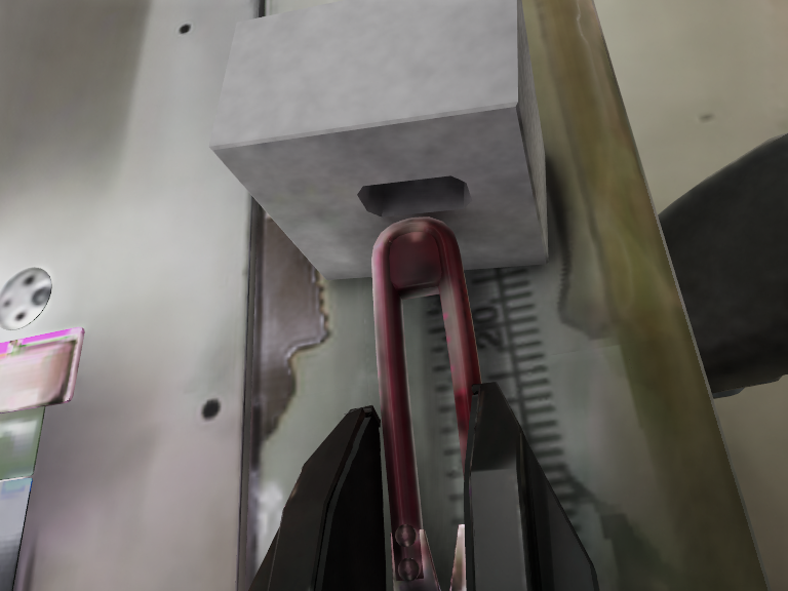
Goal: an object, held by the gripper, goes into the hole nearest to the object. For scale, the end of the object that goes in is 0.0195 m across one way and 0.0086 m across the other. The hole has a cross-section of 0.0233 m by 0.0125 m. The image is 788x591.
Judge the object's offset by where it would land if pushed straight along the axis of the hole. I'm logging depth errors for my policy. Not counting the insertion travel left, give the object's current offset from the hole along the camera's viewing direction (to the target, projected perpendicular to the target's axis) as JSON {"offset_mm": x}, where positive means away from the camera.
{"offset_mm": 6.3}
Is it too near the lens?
No
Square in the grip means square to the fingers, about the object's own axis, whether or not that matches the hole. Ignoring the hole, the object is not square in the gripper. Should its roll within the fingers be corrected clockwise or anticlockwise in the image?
Anticlockwise
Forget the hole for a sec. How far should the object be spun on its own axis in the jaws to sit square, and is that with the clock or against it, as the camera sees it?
6 degrees against the clock
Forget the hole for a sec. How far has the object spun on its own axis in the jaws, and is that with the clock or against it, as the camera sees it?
6 degrees with the clock
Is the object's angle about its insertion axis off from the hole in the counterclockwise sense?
No.
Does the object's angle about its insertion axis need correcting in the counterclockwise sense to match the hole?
Yes.
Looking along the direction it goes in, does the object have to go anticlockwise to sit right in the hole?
Yes
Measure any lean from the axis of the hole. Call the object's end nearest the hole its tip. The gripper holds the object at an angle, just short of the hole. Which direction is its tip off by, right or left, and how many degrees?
Left, 9 degrees
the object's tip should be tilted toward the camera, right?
no
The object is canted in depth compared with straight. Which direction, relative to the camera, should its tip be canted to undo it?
Away from the camera
